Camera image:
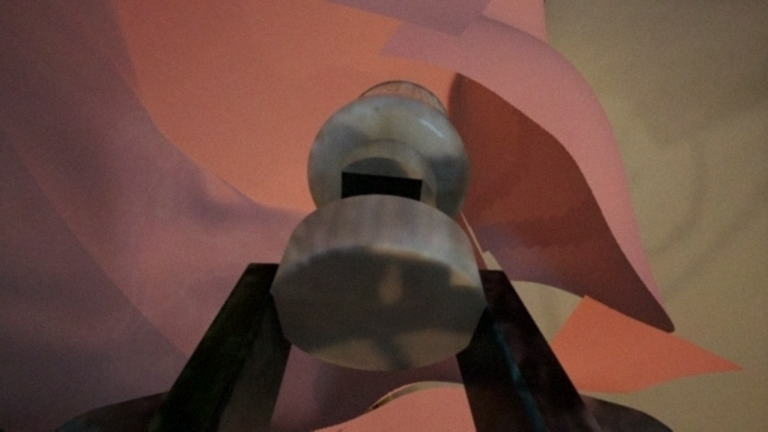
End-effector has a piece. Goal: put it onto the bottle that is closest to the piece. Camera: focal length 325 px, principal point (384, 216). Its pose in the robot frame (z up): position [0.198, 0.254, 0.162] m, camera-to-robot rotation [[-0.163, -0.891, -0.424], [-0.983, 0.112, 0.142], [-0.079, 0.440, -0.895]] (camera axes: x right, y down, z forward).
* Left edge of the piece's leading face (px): (285, 258)
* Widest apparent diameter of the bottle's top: 113 px
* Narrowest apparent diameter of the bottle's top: 102 px
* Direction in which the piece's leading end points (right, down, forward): [0.03, -0.64, 0.77]
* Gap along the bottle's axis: 23.1 mm
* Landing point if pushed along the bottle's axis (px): (387, 220)
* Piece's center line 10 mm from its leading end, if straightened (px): (374, 302)
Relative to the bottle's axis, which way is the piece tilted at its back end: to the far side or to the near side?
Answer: Far side
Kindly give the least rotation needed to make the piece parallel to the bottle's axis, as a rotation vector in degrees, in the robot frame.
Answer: [0, 14, 0]
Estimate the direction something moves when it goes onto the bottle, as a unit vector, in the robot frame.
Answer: [0.00, 0.00, -1.00]
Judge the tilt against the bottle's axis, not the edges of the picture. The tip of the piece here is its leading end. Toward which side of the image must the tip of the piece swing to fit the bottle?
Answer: Right
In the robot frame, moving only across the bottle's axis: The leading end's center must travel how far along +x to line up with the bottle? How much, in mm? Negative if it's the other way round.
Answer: 2.5
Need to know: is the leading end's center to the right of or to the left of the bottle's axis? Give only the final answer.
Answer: Right
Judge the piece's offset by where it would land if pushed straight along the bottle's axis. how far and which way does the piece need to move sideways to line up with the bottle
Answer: 2.5 mm left
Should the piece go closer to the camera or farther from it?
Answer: Closer
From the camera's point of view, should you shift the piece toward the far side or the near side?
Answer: The near side
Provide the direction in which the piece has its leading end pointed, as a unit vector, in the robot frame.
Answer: [0.24, 0.01, -0.97]
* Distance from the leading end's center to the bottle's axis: 3.1 mm
